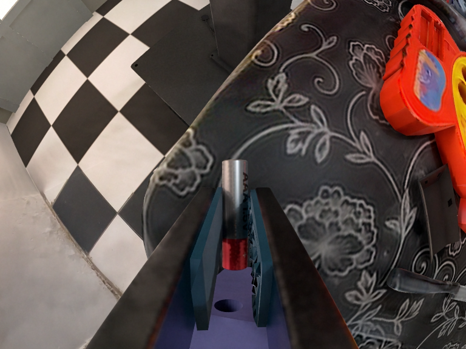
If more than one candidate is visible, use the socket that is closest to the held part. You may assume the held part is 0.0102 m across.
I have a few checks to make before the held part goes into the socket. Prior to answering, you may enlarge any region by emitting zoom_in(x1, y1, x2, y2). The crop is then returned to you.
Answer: zoom_in(150, 149, 350, 349)
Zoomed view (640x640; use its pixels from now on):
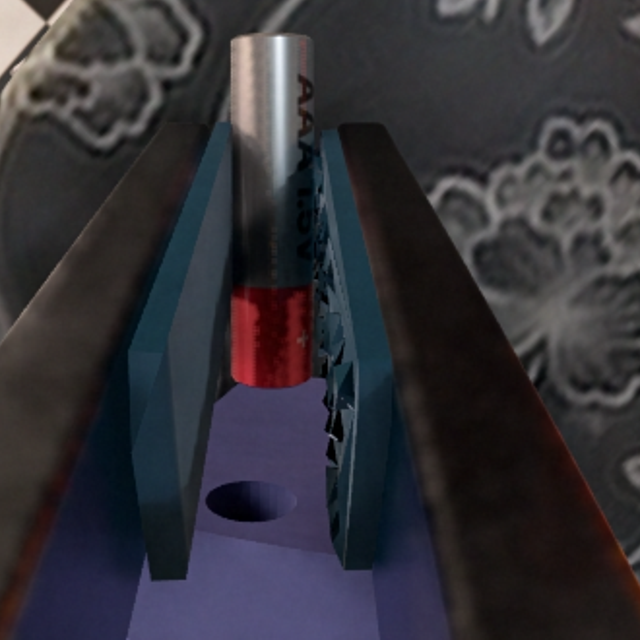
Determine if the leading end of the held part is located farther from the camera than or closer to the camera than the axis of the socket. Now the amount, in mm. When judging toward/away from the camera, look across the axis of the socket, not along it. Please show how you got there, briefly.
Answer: Leading end at [271, 384], socket at [250, 500]
Gap along the axis ≈ 12.3 mm
Pushed straight in, it lands at [270, 469]
Its miss has a component of 31.4 px farther from the camera
Scale that way ≈ 3.49 px/mm
Offset = 31.4 / 3.49 = 9.0 mm
So: Farther, 9.0 mm
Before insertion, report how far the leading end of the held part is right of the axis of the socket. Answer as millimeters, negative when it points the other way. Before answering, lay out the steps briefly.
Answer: Leading end at [271, 384], socket at [250, 500]
Gap along the axis ≈ 12.3 mm
Pushed straight in, it lands at [270, 469]
Its miss has a component of 19.5 px right
Scale that way ≈ 7.98 px/mm
Offset = 19.5 / 7.98 = 2.4 mm
So: 2.4
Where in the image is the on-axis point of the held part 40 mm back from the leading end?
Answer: [272, 70]
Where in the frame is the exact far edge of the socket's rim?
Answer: [251, 480]
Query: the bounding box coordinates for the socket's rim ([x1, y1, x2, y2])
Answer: [205, 480, 296, 522]
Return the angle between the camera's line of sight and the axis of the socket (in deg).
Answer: 61 degrees
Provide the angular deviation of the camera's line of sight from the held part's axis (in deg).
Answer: 70 degrees
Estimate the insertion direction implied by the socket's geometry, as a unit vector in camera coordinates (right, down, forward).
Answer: [-0.01, 1.00, -0.08]
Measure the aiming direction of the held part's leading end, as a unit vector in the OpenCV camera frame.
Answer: [0.00, 1.00, -0.07]
